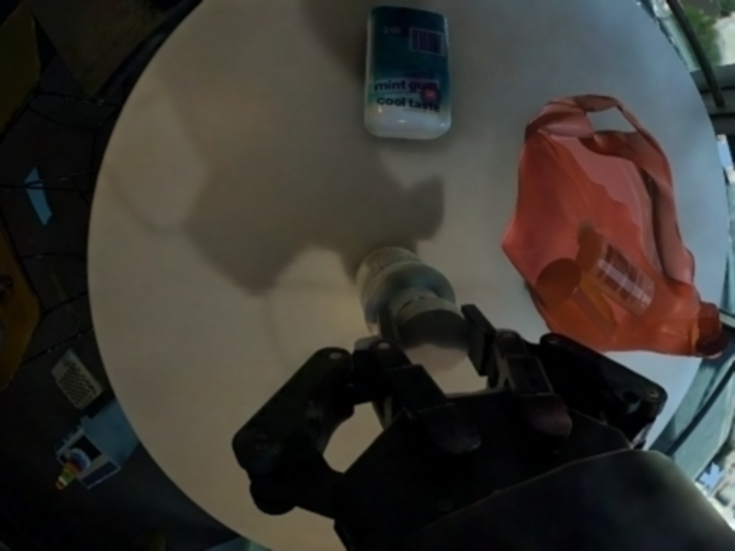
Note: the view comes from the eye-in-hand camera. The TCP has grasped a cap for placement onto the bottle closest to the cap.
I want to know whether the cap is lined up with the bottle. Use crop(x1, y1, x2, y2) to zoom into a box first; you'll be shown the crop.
crop(350, 250, 500, 400)
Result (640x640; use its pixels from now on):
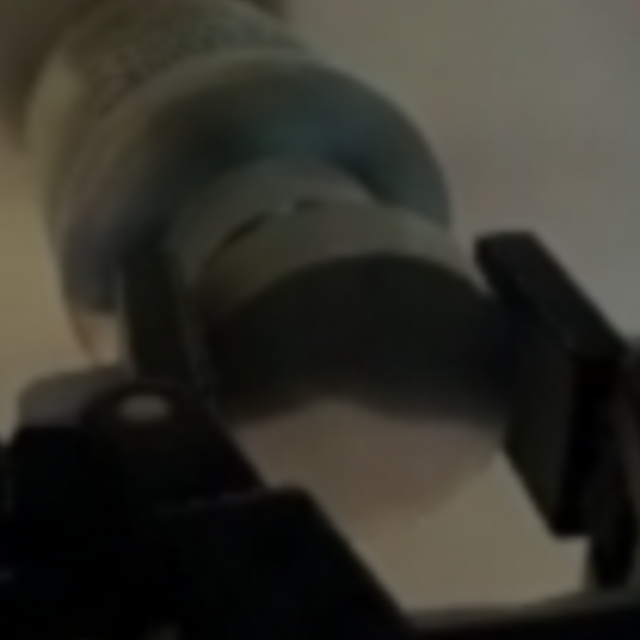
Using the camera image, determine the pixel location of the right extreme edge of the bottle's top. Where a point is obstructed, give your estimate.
(428, 310)
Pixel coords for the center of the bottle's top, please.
(309, 318)
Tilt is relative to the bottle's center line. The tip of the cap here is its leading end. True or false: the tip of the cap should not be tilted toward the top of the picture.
True
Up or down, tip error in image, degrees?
Up 7°
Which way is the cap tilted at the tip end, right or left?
Right
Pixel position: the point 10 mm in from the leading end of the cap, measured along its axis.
(350, 395)
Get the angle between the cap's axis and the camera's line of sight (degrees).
33 degrees
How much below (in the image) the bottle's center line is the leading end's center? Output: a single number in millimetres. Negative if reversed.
1.4
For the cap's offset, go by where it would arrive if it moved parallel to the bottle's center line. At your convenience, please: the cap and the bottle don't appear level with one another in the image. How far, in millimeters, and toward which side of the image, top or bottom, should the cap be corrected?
Toward the top, 1.4 mm
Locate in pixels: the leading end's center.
(333, 351)
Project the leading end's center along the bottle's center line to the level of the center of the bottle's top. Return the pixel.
(316, 328)
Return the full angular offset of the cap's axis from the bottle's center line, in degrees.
8 degrees
